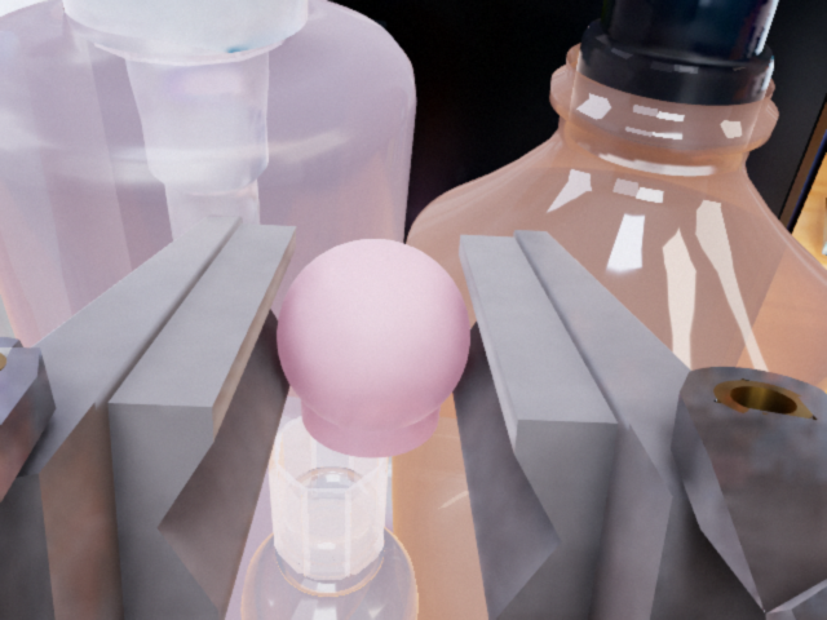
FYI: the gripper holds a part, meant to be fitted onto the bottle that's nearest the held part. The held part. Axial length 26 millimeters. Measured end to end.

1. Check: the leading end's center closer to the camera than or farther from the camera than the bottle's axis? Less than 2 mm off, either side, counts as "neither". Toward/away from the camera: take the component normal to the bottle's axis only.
Closer
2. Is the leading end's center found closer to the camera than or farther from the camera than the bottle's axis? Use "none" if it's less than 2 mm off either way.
Closer
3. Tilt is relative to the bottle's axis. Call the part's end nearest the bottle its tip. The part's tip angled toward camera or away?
toward
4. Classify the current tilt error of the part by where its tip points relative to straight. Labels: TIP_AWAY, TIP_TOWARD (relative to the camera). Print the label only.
TIP_TOWARD
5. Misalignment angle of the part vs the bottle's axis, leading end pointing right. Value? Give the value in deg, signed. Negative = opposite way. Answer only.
-1
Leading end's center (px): (370, 413)
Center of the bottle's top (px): (330, 449)
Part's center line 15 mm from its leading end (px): (374, 322)
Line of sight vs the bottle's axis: 42°
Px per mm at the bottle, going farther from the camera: 5.0
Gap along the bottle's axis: 11 mm
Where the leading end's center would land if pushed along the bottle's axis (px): (368, 463)
